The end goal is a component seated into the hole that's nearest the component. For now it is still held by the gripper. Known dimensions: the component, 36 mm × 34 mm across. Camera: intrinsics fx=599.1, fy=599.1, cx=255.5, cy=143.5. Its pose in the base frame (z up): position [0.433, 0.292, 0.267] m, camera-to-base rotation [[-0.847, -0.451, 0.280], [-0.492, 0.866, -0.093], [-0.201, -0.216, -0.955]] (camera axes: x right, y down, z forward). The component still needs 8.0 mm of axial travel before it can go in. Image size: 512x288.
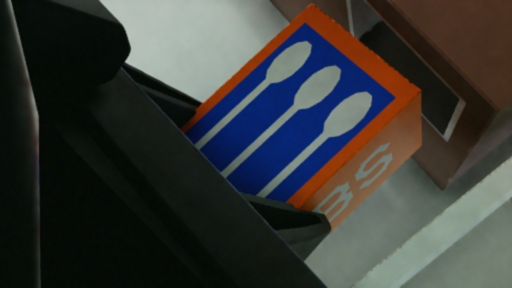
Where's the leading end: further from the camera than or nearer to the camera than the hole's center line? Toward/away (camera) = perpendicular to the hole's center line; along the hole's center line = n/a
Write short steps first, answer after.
Leading end at (369,76), hole at (399,66)
Gap along the axis ≈ 8.0 mm
Pushed straight in, it lands at (394,57)
Its miss has a component of 1.7 px nearer to the camera
Scale that way ≈ 0.96 px/mm
Offset = 1.7 / 0.96 = 1.8 mm
Final answer: nearer
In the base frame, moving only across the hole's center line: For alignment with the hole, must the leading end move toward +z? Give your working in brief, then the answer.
Move toward the bottom of the picture ≈ 2.7 mm, along [-0.90, 0.36, -0.25]
Move further from the camera ≈ 1.8 mm, along [0.24, -0.09, -0.97]
z: 2.7 × -0.25 + 1.8 × -0.97 = -2.4 mm
Final answer: no
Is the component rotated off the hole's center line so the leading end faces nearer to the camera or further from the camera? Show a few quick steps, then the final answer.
If it were straight, the component would be seen about 79° from end-on
It's seen about 74° from end-on
Its tail end leans 79 - 74 = 5° nearer to the camera, so its leading end points further from the camera
Final answer: further
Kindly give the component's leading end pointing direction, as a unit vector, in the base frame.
[-0.29, -0.95, -0.06]
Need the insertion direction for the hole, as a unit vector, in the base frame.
[-0.37, -0.93, 0.00]
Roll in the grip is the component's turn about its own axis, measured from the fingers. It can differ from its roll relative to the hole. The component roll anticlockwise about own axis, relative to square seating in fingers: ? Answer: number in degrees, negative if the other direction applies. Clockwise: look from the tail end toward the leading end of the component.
1
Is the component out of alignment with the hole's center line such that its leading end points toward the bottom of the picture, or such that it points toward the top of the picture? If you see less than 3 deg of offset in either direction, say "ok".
up
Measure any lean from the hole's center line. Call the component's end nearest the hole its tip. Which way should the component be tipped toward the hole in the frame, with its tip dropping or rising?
dropping
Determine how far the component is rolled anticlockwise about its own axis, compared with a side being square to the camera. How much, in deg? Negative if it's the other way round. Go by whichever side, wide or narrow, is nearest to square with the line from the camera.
23
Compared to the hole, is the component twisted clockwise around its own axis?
no
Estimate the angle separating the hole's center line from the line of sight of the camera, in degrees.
76 deg
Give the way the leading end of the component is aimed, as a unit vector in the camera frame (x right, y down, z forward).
[0.73, -0.68, 0.06]
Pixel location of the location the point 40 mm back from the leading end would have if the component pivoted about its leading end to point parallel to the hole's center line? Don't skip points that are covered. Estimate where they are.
(250,175)
